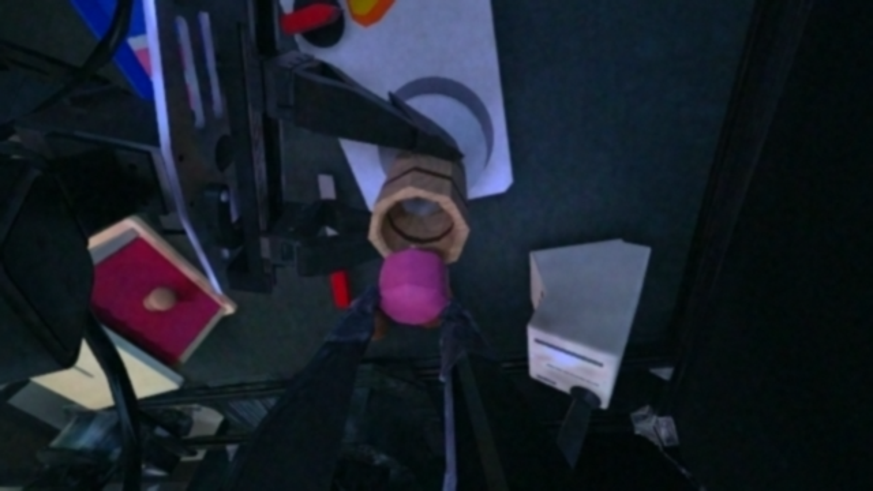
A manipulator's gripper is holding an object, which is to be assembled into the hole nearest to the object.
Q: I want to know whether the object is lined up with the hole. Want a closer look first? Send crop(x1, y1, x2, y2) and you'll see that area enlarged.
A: crop(320, 150, 530, 360)
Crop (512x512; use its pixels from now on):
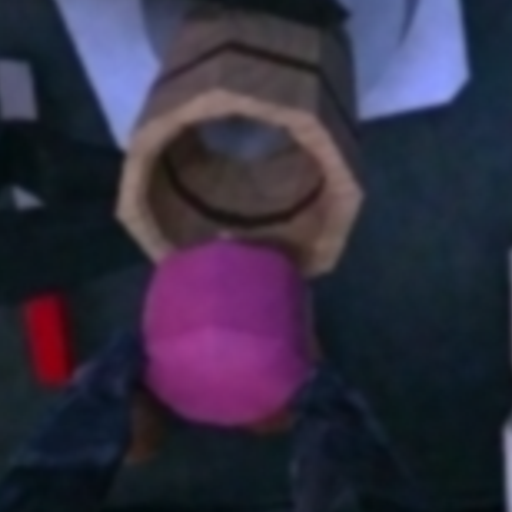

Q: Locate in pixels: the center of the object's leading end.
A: (230, 271)

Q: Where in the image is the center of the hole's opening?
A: (238, 204)

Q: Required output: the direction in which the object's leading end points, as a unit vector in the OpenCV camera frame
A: [0.01, -0.78, 0.63]

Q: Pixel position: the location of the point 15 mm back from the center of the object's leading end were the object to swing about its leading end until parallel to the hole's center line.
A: (220, 328)

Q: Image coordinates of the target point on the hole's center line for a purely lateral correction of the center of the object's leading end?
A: (234, 227)

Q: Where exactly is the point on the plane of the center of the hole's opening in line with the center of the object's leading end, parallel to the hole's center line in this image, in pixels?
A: (235, 247)

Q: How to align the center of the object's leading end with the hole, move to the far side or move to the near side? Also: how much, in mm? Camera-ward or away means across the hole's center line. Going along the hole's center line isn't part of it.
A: 9.7 mm to the near side

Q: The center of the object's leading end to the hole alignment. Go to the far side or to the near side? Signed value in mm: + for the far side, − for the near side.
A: -9.7

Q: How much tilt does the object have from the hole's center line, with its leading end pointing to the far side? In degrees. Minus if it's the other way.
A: -15

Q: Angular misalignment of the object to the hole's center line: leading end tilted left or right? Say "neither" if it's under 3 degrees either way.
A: left

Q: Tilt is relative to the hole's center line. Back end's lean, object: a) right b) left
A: a
